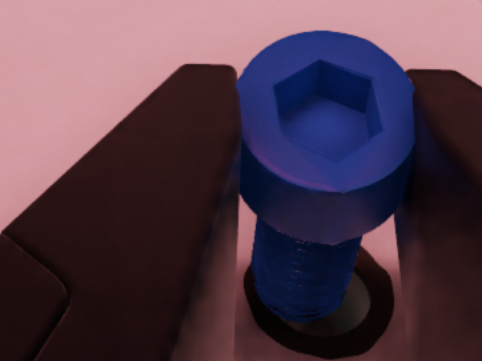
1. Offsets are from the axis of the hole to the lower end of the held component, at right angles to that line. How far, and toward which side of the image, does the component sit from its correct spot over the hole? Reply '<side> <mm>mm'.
left 1.8mm
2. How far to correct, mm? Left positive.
-1.8 mm
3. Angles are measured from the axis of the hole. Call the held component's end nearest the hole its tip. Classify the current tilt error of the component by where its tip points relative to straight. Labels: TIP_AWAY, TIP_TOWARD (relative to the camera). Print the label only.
TIP_AWAY
